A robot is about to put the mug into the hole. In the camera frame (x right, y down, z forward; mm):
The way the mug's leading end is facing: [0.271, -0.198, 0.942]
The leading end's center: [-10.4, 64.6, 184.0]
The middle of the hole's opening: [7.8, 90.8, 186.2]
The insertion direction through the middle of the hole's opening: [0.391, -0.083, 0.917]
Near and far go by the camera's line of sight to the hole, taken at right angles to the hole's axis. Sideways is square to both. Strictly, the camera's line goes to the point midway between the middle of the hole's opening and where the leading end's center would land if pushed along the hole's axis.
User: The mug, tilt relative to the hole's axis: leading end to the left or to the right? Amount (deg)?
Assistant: Left, 10 degrees
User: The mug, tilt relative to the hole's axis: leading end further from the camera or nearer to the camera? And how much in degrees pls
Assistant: Nearer, 1 degree
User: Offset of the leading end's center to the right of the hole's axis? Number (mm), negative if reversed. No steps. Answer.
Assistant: -29.3
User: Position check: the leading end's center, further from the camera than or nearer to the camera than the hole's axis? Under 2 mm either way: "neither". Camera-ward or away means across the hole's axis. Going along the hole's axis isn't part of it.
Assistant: Nearer
